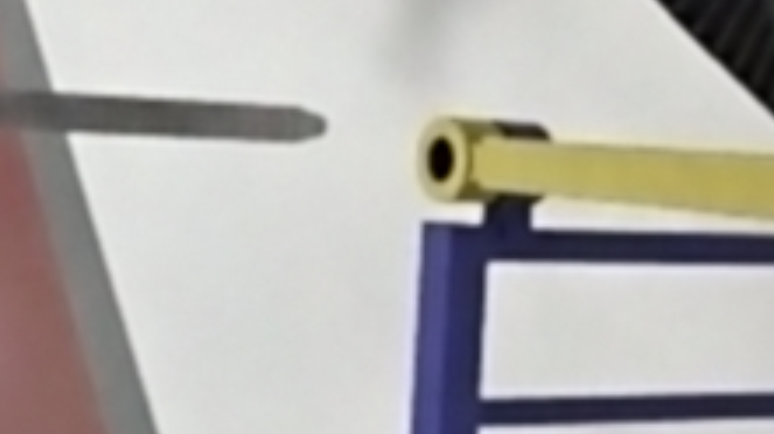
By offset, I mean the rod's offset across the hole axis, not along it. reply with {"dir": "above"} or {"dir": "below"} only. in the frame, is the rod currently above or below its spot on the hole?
{"dir": "above"}

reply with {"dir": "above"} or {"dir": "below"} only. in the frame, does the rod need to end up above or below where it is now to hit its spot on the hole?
{"dir": "below"}

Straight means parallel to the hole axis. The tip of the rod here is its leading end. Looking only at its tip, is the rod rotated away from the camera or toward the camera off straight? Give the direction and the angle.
Away from the camera, 4°

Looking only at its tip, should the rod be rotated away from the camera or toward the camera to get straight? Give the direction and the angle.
Toward the camera, 4°

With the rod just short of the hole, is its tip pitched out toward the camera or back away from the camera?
Back away from the camera
